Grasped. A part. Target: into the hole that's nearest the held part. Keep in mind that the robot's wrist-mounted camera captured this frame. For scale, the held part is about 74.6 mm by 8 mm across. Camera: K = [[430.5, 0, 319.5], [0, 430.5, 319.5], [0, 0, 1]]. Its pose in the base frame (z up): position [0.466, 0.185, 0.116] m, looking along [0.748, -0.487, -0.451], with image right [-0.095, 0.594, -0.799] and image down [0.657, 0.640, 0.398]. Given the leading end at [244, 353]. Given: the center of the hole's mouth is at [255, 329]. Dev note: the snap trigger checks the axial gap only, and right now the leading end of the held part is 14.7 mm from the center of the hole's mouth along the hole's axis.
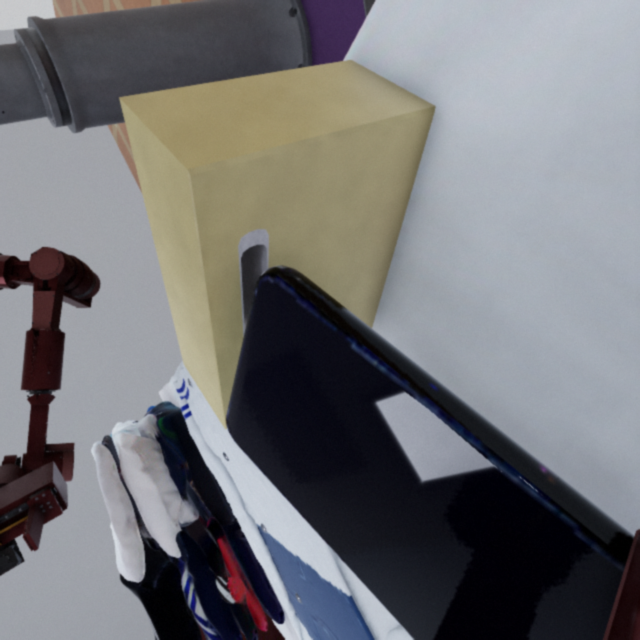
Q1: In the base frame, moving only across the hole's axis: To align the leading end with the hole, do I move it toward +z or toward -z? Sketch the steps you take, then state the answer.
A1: Move to the right ≈ 7.8 mm, along [-0.36, 0.00, -0.93]
Move further from the camera ≈ 15.0 mm, along [0.93, 0.00, -0.36]
z: 7.8 × -0.93 + 15.0 × -0.36 = -12.7 mm
So: -z

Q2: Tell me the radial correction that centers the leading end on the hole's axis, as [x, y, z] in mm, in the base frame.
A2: [11.2, 0.0, -12.6]

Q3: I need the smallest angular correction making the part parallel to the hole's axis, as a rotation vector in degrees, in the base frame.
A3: [9, 0, 2]

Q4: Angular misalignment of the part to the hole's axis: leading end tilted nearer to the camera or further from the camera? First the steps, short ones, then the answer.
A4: If it were straight, the part would be seen about 58° from end-on
It's seen about 63° from end-on
Its tail end leans 63 - 58 = 5° further from the camera, so its leading end points nearer to the camera
So: Nearer

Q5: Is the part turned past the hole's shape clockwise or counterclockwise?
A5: clockwise

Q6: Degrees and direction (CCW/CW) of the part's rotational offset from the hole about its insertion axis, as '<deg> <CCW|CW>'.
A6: 13 CW

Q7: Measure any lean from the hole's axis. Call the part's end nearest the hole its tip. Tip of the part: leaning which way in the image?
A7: Left

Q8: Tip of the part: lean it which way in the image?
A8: Right

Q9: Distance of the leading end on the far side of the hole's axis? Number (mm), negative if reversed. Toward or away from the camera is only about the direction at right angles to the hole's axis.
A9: -15.0

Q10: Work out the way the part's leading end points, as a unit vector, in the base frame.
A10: [-0.03, -0.99, 0.16]
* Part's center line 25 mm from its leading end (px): [301, 408]
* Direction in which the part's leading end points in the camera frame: [-0.71, -0.59, 0.38]
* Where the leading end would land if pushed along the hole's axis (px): [221, 322]
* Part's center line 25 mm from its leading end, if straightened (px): [290, 414]
